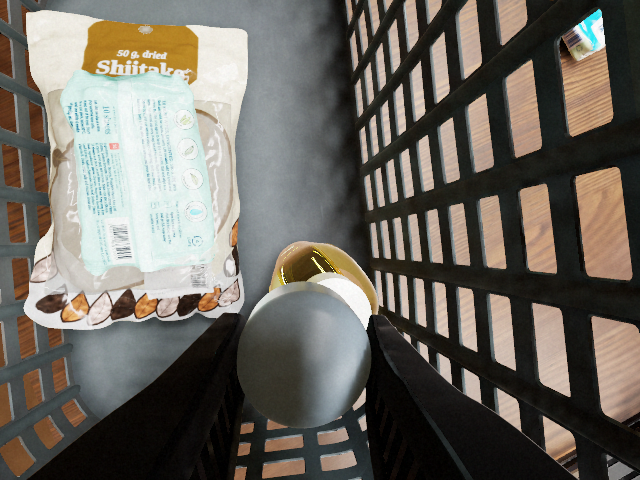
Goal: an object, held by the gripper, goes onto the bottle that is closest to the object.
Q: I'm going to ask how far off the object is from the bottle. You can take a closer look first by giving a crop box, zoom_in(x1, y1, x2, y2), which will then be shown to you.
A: zoom_in(170, 200, 430, 460)
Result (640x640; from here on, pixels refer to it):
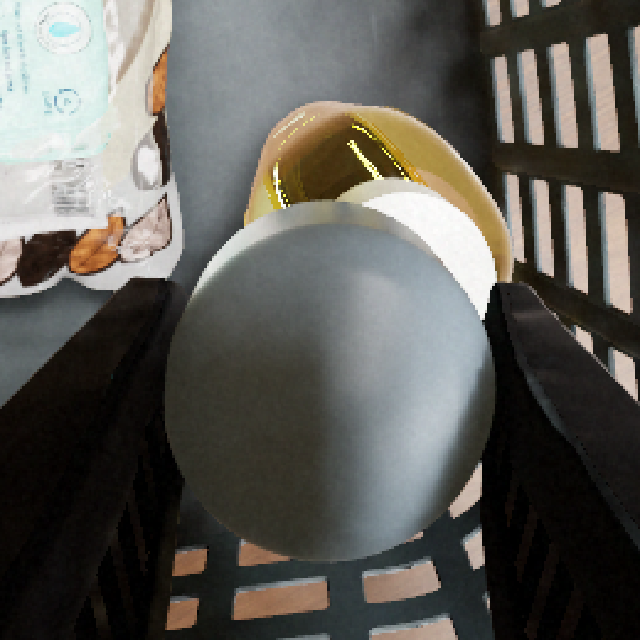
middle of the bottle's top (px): (405, 286)
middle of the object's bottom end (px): (326, 339)
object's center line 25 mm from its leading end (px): (333, 408)
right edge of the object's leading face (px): (464, 337)
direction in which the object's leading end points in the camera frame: [-0.08, 0.02, 1.00]
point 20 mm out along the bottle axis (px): (424, 317)
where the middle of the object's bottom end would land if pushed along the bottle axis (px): (322, 299)
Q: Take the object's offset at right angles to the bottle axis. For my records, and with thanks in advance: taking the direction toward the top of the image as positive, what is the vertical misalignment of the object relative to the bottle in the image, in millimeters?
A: -1.8 mm
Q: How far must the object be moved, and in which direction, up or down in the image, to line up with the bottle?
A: 1.8 mm up
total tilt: 0 degrees
